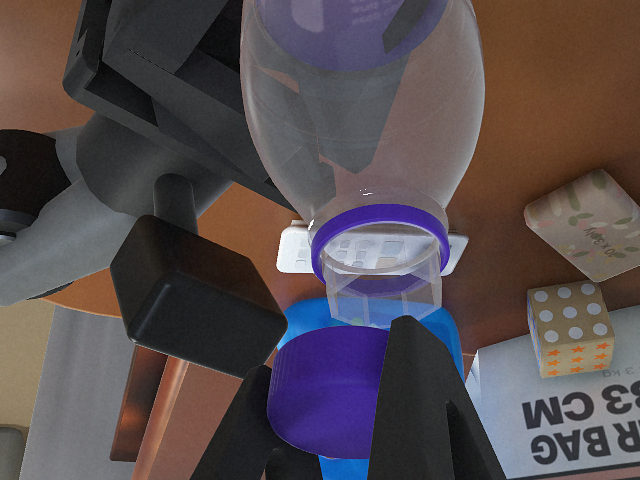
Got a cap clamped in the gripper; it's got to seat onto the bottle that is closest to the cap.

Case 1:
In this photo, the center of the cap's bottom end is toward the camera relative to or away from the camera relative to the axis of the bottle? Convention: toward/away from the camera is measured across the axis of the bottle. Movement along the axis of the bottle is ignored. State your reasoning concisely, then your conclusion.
Leading end at (352, 369), bottle at (385, 300)
Gap along the axis ≈ 16.2 mm
Pushed straight on, it lands at (346, 295)
Its miss has a component of 8.6 px toward the camera
Scale that way ≈ 2.61 px/mm
Offset = 8.6 / 2.61 = 3.3 mm
=> Toward
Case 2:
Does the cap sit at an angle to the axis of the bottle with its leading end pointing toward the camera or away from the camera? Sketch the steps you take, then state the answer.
If it were straight, the cap would be seen about 64° from end-on
It's seen about 59° from end-on
Its tail end leans 64 - 59 = 5° toward the camera, so its leading end points away from the camera
=> Away
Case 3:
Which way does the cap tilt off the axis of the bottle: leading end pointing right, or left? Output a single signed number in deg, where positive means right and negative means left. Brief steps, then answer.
Leading end at (352, 369)
10 mm back along its center line: (351, 419)
If it were straight, that would be at (355, 421)
The difference has a component of 4.2 px left
At about 5.65 px/mm, that's 4.2 / 5.65 = 0.7 mm
Its tail end leans asin(0.7 / 10) = 4° that way, so its leading end points right
=> 4
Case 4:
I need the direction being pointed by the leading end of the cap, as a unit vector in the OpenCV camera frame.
[0.04, -0.75, 0.66]
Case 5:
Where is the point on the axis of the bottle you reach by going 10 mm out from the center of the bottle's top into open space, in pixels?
(389, 345)
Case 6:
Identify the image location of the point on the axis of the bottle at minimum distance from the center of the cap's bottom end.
(393, 374)
